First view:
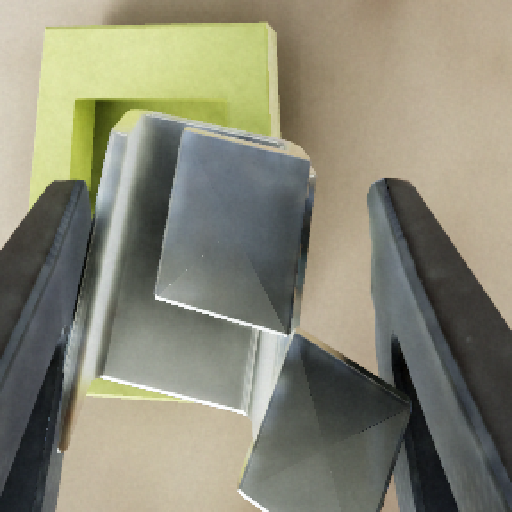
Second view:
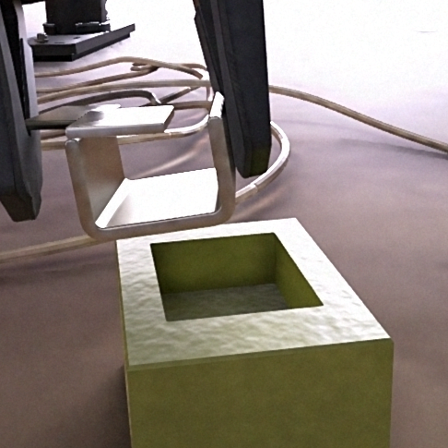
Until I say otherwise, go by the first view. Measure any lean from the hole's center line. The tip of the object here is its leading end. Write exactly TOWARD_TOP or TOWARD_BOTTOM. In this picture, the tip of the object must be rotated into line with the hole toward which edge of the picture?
TOWARD_BOTTOM
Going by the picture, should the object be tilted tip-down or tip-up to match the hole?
tip-down
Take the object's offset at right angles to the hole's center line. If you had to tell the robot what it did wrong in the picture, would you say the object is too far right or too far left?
I'd say it's too far right.
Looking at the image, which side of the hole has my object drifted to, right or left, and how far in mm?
Right, 10 mm
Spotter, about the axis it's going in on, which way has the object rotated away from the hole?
Clockwise
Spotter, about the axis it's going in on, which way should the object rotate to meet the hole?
Counterclockwise
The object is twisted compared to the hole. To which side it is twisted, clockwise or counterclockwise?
Clockwise
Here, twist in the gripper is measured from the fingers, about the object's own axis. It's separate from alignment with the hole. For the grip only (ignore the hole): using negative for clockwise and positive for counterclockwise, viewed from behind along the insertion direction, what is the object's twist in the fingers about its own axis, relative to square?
-10°
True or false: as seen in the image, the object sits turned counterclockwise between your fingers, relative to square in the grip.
False
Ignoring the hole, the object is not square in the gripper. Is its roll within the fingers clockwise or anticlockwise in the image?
Clockwise
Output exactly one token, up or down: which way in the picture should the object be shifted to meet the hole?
up
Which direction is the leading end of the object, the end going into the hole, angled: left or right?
left
